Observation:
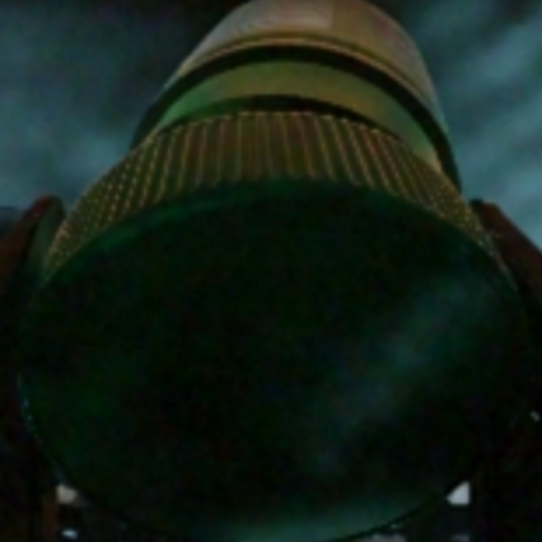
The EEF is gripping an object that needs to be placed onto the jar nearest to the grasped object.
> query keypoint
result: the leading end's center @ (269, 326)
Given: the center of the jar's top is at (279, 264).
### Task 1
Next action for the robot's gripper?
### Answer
Swing the object's tail end 10° left and 4° to the far side, pivoting on its leading end. Then slide it straight on.
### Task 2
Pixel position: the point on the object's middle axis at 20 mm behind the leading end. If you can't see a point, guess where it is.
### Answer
(277, 424)
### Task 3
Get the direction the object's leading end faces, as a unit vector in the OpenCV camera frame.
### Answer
[-0.02, -0.36, 0.93]
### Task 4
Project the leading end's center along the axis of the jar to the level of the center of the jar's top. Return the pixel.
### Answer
(281, 268)
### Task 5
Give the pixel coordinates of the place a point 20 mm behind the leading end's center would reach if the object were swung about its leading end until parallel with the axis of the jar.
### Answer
(248, 427)
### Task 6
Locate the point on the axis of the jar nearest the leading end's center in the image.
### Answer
(266, 321)
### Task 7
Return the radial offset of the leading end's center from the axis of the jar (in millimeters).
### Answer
0.9 mm
